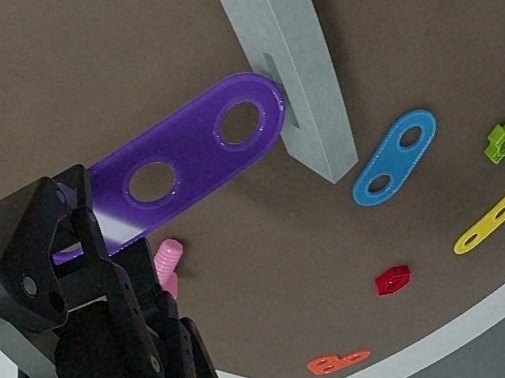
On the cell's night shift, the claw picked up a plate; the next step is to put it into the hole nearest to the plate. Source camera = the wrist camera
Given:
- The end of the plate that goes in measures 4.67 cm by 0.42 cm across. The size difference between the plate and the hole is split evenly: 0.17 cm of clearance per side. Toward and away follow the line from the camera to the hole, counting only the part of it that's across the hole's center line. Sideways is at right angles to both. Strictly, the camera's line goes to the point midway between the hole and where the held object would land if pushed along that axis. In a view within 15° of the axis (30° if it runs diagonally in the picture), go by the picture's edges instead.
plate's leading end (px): (280, 93)
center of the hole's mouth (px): (282, 92)
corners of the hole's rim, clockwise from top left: (261, 51), (271, 54), (300, 130), (291, 124)
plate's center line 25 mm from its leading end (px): (242, 121)
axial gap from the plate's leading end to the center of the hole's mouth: 1.0 mm
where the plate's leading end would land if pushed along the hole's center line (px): (282, 92)

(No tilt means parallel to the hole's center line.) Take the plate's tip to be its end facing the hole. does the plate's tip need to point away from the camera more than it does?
yes

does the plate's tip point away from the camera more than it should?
no

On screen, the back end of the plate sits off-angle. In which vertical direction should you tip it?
Down

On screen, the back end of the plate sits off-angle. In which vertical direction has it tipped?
Up

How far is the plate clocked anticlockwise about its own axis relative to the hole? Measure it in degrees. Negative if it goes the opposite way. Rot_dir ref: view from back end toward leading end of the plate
1.4

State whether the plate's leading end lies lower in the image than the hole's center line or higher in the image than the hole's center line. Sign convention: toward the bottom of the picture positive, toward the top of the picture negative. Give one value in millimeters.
-0.2
